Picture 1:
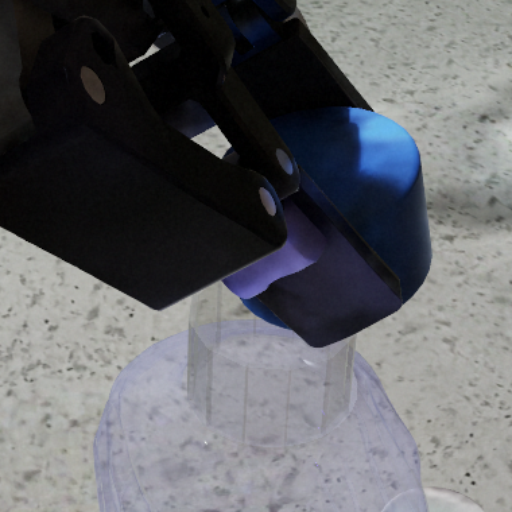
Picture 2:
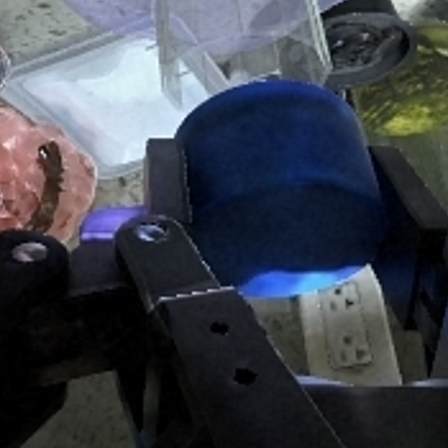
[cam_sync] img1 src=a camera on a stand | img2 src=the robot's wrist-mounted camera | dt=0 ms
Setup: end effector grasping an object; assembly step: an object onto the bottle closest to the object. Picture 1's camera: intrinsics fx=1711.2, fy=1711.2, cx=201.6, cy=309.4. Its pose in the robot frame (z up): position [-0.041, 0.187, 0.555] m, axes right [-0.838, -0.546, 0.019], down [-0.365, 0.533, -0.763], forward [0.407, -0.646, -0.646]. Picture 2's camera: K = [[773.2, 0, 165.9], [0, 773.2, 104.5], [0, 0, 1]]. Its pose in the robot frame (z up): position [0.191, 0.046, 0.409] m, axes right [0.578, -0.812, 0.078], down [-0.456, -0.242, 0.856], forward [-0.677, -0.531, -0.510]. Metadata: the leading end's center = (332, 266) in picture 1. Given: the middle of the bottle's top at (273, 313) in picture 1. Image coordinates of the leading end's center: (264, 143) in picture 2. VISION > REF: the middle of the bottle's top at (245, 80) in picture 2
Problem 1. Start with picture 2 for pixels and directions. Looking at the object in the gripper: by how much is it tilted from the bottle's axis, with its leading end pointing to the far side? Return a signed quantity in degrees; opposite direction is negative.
12
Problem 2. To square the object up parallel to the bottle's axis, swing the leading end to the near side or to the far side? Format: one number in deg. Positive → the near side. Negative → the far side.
12
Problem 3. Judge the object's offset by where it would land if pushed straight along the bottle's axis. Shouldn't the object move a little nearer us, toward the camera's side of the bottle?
Yes
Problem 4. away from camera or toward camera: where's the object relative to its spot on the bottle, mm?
away from camera, 13 mm
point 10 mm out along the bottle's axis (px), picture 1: (275, 276)
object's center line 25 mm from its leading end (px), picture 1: (315, 173)
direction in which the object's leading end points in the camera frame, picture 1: [0.18, 0.73, 0.66]
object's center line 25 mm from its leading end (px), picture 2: (281, 240)
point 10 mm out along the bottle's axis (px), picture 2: (252, 121)
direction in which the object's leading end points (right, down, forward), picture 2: [-0.05, -0.74, 0.67]
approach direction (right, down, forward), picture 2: [-0.08, -0.86, 0.51]
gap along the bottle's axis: 9 mm
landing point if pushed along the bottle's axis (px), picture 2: (259, 108)
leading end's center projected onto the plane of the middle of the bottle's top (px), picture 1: (329, 299)
